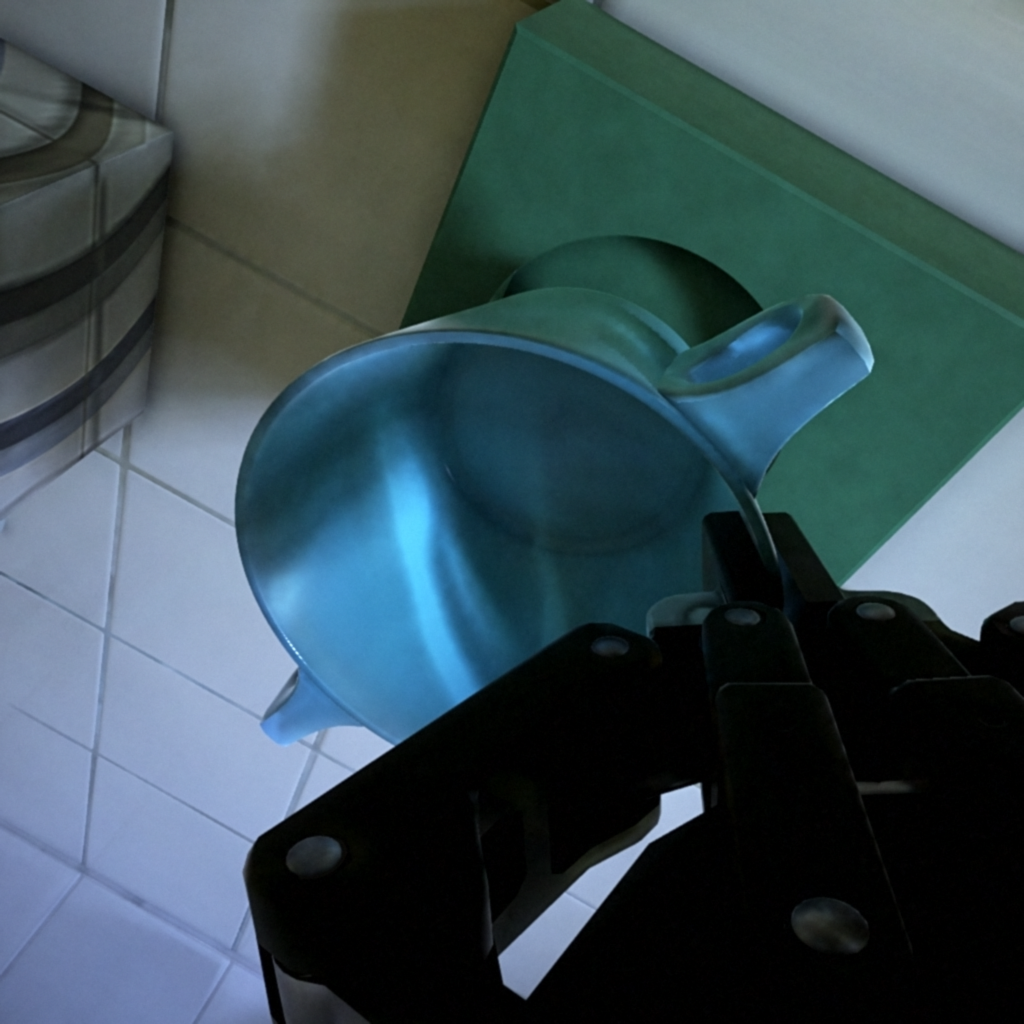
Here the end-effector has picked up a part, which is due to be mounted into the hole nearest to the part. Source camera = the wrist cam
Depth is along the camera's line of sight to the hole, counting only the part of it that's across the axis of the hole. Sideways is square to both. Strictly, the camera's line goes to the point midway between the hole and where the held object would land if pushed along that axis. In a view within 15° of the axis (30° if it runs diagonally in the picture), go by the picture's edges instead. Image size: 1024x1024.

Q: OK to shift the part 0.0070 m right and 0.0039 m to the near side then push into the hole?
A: No. Swing the part's tail end 3° left and 4° to the far side, pivoting on its leading end. Then make that move, and guide it straight in.
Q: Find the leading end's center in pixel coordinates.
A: (572, 423)
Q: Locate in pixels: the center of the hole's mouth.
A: (623, 394)
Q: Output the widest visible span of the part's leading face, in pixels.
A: 289
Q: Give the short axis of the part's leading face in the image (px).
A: 250
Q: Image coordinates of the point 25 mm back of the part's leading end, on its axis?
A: (546, 479)
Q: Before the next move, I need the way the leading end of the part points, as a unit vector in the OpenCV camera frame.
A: [0.27, -0.54, 0.80]
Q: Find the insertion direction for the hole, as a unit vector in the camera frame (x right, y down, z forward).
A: [0.34, -0.56, 0.75]
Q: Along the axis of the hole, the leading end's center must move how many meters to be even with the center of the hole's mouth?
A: 0.0153 m
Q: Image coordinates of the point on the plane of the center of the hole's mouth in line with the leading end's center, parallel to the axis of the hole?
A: (590, 392)
